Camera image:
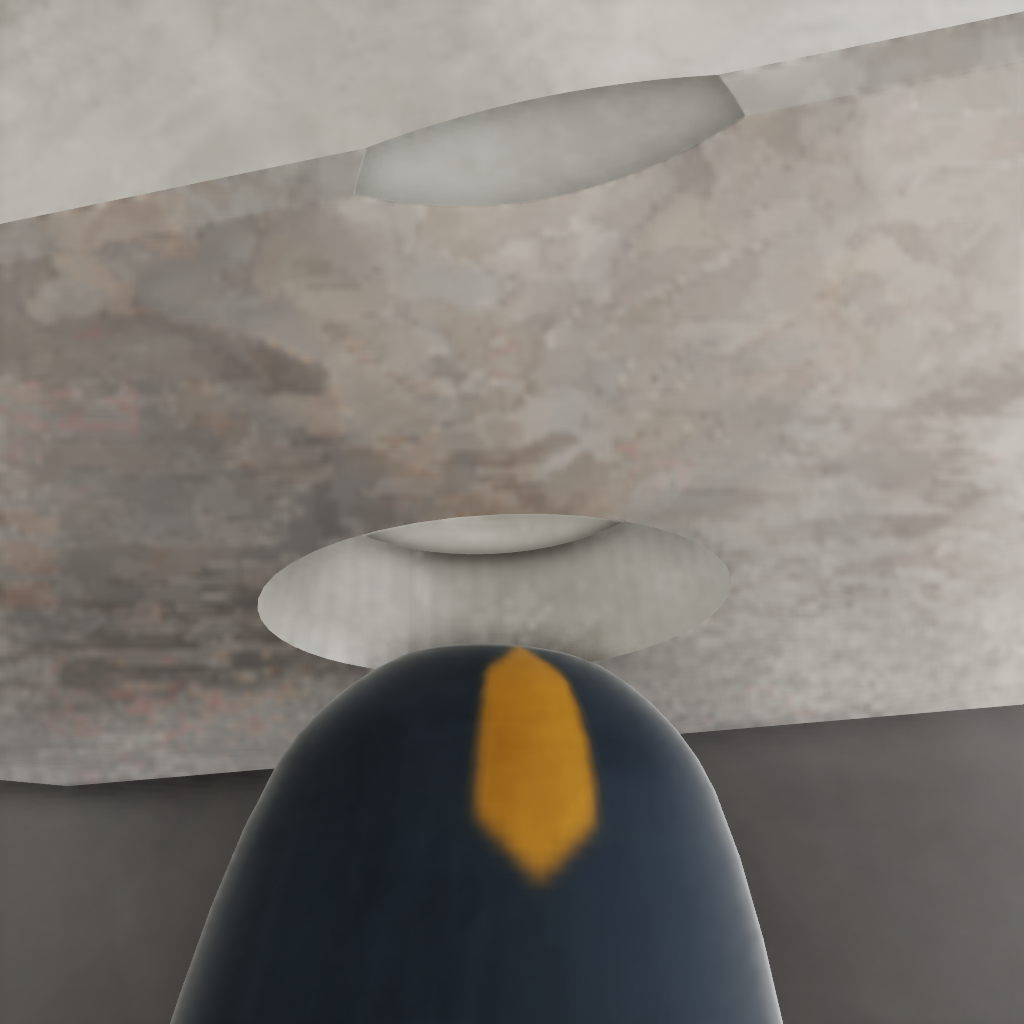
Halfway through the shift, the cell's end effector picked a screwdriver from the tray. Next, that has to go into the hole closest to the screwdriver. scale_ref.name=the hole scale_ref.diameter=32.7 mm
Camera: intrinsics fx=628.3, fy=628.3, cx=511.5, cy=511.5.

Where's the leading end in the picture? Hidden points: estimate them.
(503, 658)

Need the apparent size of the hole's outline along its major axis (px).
474 px

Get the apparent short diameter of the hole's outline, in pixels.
158 px

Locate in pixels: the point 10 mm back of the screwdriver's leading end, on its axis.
(493, 815)

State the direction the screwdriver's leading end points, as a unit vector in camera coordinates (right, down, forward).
[0.05, -0.90, 0.43]

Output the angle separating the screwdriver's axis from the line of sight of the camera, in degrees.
78 degrees

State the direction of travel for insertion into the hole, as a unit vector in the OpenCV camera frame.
[-0.06, -0.88, 0.47]

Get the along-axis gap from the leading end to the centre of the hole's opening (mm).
3 mm

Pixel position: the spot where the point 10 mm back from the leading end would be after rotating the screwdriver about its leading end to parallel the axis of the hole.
(511, 815)

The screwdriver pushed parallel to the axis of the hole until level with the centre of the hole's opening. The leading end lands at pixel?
(501, 618)

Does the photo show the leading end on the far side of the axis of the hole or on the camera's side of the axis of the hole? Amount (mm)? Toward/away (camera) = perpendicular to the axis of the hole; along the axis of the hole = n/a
0 mm

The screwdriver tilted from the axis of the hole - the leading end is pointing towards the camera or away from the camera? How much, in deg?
towards, 3 degrees

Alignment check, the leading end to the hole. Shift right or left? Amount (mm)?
0 mm

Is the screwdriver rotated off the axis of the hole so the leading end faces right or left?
right

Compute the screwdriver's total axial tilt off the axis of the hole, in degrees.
7 degrees
